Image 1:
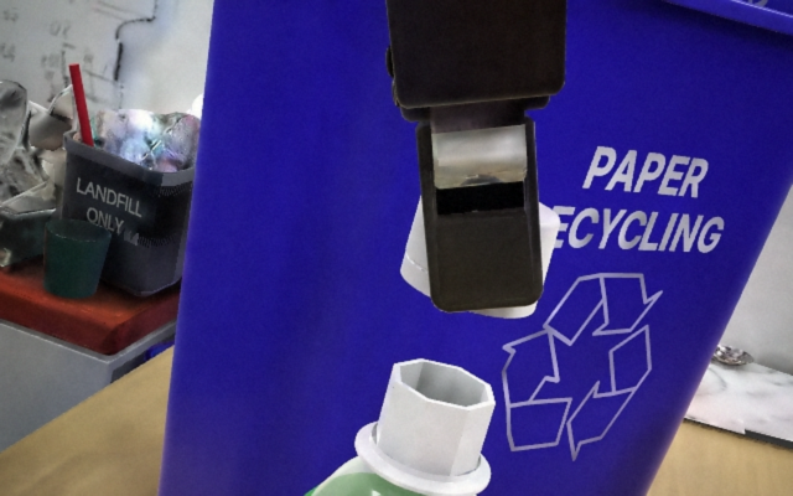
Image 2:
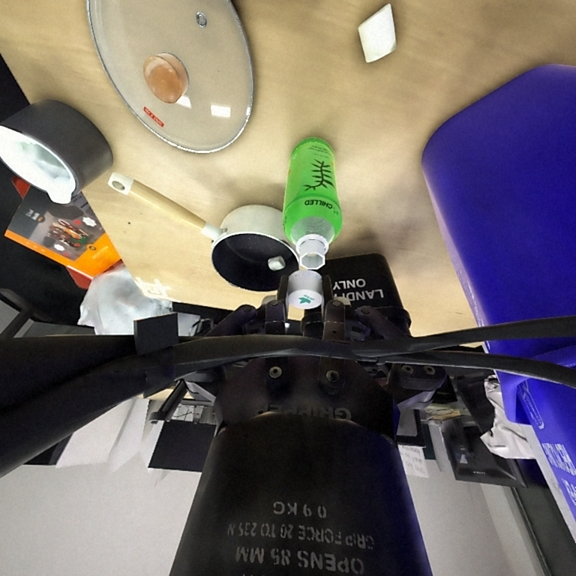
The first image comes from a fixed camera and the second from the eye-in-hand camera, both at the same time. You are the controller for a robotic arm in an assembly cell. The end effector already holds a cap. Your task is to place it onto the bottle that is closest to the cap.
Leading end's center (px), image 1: [467, 289]
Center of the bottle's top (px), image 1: [444, 383]
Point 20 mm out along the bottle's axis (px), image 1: [467, 302]
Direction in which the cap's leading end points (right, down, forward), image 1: [-0.25, 0.93, 0.27]
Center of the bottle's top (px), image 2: [312, 261]
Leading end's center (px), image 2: [305, 280]
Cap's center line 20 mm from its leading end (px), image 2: [305, 299]
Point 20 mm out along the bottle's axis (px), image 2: [312, 277]
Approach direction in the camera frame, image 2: [0.06, -0.81, 0.59]
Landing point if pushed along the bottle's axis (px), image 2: [305, 259]
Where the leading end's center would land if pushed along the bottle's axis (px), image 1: [437, 392]
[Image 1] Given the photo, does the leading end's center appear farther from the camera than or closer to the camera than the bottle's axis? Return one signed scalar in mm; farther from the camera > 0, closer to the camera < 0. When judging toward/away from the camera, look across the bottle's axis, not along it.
-6.2
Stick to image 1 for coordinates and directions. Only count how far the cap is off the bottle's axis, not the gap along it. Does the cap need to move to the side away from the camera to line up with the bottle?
Yes
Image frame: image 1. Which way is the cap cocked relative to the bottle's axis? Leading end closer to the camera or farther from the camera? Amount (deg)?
0°
